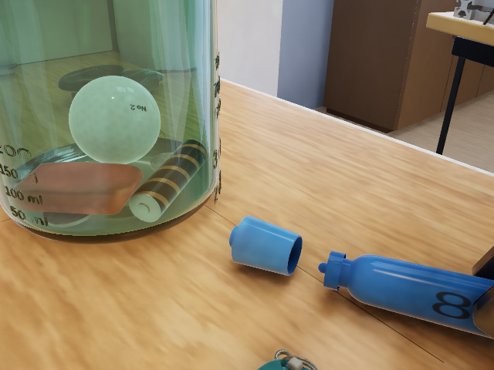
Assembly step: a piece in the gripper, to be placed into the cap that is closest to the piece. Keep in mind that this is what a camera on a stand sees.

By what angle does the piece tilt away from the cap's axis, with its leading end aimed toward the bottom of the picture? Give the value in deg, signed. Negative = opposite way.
4
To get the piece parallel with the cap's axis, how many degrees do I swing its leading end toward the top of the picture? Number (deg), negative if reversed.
4
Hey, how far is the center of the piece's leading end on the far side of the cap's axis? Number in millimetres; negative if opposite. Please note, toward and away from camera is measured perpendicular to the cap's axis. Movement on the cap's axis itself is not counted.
-1.7
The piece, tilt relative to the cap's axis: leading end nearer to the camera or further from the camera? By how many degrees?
4° nearer
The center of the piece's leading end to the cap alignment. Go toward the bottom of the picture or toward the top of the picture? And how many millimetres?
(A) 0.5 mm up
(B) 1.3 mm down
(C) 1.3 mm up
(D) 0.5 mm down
C
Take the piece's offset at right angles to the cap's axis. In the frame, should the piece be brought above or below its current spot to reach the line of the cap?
Above
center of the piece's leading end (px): (318, 266)
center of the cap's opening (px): (294, 255)
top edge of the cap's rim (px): (300, 236)
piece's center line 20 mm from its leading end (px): (376, 280)
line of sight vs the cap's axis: 75°
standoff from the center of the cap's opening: 9.5 mm
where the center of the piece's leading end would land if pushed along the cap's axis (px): (292, 258)
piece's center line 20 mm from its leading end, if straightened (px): (375, 284)
